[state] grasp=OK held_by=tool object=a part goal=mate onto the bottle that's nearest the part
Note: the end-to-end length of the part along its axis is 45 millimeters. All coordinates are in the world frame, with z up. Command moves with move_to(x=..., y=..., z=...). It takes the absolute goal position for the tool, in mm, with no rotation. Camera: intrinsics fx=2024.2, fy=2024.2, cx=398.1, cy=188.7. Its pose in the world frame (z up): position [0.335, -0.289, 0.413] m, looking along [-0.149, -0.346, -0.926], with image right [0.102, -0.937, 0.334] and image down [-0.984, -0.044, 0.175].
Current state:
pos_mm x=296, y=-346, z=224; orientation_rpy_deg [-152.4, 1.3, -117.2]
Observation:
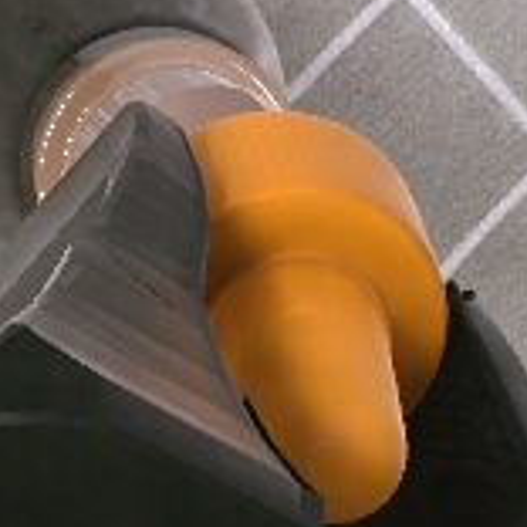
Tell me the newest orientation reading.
[-152.4, 1.3, -117.2]
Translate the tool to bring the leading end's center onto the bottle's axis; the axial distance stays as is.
move_to(x=298, y=-345, z=224)
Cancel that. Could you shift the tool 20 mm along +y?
move_to(x=296, y=-326, z=224)
